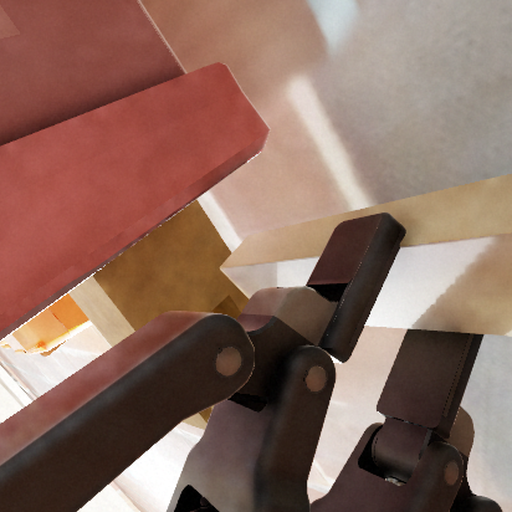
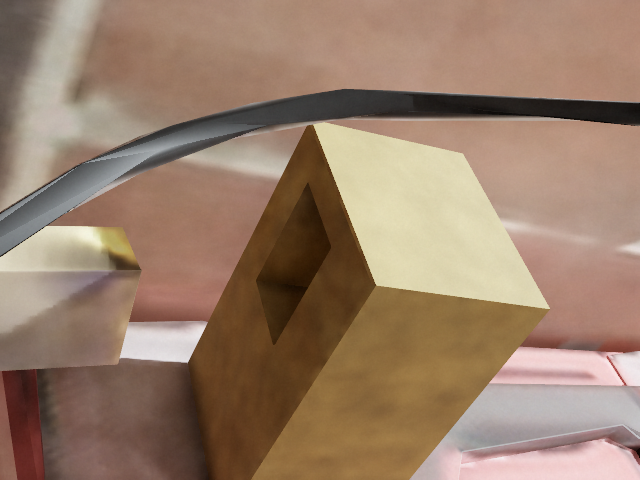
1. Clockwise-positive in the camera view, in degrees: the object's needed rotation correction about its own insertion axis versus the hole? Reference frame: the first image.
9°

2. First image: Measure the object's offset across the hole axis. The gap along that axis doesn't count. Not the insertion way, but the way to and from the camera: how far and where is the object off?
11.0 mm too close to the camera

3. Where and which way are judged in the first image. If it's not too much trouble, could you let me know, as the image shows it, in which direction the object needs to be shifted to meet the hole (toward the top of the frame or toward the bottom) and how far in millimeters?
Toward the bottom of the frame, 29.4 mm

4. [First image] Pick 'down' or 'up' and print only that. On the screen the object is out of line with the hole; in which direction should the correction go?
down

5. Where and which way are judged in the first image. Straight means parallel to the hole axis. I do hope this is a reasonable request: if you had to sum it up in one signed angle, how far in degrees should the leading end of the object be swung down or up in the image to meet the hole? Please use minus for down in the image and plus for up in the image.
-2°

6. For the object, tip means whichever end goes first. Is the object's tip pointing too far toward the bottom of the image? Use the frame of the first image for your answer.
No

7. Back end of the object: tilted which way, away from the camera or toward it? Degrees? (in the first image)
Toward the camera, 7°

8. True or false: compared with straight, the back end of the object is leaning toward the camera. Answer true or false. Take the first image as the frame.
true

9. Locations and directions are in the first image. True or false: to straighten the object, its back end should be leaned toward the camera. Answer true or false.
false
